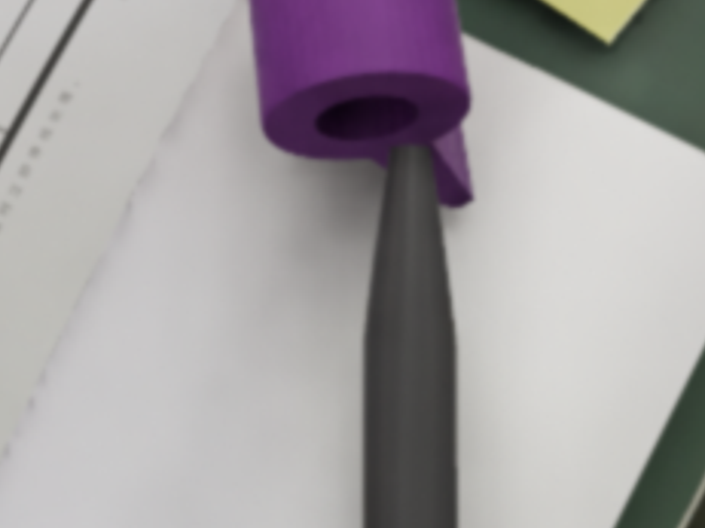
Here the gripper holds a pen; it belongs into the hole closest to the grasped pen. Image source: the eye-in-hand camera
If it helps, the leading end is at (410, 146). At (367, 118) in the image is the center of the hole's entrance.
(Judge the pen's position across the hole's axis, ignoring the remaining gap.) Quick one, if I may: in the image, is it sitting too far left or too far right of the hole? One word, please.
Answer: right

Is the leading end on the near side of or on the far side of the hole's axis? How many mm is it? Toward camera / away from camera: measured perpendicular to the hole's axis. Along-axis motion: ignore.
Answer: far side, 2 mm

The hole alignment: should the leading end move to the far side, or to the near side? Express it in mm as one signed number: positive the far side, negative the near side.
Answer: -2

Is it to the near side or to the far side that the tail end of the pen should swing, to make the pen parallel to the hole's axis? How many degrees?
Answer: near side, 12.0°

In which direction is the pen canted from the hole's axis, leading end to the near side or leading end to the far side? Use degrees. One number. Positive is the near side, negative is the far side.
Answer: 12.0

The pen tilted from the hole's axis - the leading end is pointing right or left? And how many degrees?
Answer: right, 8.2°

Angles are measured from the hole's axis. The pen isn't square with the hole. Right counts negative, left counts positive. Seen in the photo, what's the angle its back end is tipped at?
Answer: 8.2°

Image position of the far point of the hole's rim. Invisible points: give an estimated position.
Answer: (370, 139)

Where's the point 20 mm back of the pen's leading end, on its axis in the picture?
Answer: (409, 322)

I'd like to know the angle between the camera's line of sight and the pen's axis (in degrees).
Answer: 79.5°

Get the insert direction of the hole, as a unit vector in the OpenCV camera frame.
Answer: [-0.15, -0.95, 0.28]

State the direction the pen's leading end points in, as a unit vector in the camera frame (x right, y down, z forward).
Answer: [0.00, -1.00, 0.08]

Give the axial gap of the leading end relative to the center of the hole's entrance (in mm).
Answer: 3 mm

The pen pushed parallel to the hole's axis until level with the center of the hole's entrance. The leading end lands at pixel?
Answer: (406, 120)

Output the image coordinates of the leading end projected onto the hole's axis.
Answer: (370, 144)
